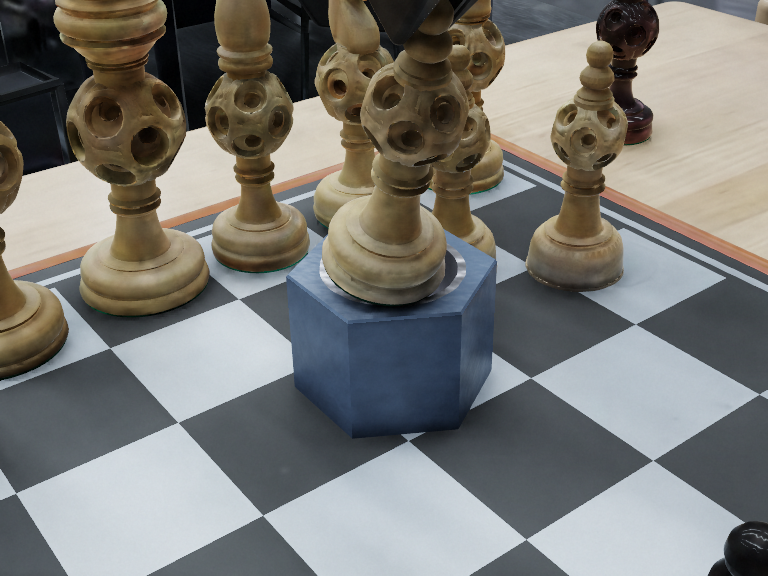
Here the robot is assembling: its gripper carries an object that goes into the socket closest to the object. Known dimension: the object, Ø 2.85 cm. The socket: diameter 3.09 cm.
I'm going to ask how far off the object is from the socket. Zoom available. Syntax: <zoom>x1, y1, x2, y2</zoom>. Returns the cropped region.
<zoom>70, 0, 530, 460</zoom>
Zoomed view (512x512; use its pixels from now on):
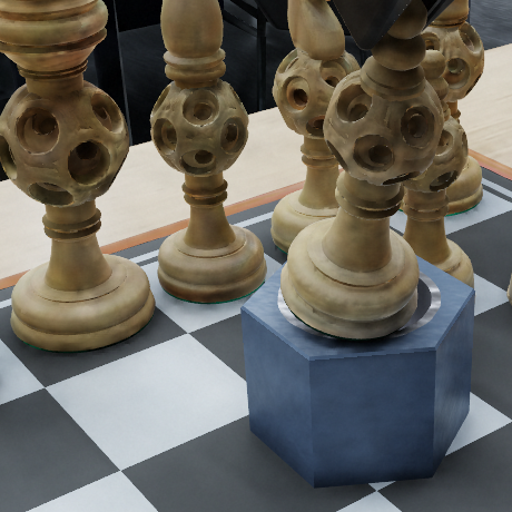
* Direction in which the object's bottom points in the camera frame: [-0.14, 0.70, 0.70]
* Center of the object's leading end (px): [348, 292]
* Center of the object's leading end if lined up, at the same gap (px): [358, 276]
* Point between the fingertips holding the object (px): [370, 14]
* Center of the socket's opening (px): [359, 296]
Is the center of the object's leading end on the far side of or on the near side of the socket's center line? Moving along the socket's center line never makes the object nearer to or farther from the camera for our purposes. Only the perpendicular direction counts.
Near side
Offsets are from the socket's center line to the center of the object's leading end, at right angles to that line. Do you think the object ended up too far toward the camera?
Yes
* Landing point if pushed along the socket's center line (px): [348, 313]
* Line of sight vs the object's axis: 47 degrees
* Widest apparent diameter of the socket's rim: 144 px
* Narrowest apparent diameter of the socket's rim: 74 px
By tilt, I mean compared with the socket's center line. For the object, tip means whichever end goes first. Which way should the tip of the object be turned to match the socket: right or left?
Right
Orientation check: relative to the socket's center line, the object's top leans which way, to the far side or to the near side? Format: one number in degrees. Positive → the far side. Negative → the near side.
-13
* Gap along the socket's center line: 5.1 mm
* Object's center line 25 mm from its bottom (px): [366, 197]
